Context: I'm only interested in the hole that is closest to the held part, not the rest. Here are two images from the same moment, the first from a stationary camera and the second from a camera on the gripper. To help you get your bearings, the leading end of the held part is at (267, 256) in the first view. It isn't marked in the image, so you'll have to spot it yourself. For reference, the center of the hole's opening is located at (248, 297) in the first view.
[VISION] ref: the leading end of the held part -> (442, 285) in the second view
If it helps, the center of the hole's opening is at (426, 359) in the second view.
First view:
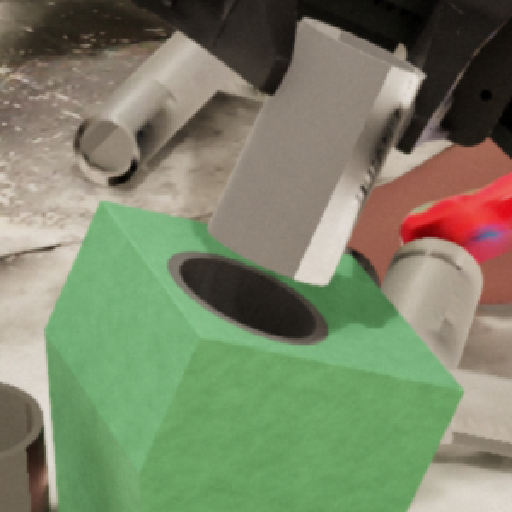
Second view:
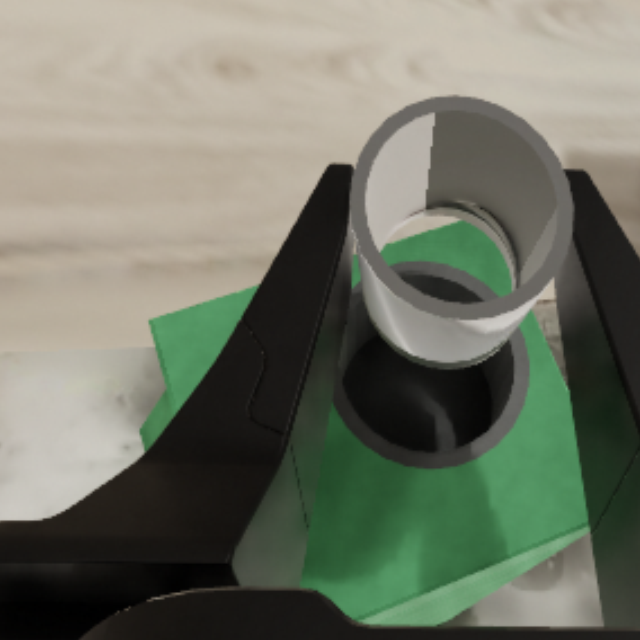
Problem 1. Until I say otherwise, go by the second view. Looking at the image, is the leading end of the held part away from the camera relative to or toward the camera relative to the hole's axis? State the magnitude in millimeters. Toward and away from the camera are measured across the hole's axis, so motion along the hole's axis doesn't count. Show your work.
The second view: leading end at (442, 285), hole at (426, 359)
The first view: leading end at (267, 256), hole at (248, 297)
Let g be the gap along the axis, d the offset away from the second view's camera, and s the offset to the right in the second view
s ≈ -0.5 mm
In the second view it looks 15.4 mm out along the axis: 0.3 g + 0.95 d = 15.4
In the first view it looks 11.2 mm out along the axis: 0.94 g - 0.34 d + 0.01 s = 11.2
Solving: g = 16.0 mm, d = 11.2 mm
Final answer: away, 11.2 mm
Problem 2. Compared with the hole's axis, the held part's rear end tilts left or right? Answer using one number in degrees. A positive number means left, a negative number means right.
0
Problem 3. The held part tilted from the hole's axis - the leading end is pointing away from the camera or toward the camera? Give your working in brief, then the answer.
If it were straight, the held part would be seen about 22° from end-on
It's seen about 12° from end-on
Its rear end leans 22 - 12 = 10° toward the camera, so its leading end points away from the camera
Final answer: away
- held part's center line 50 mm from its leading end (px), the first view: (351, 75)
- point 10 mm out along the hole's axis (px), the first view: (264, 263)
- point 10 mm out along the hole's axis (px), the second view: (429, 345)
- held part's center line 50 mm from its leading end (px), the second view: (457, 218)
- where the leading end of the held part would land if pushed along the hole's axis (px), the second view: (435, 311)
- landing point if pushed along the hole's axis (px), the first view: (243, 311)
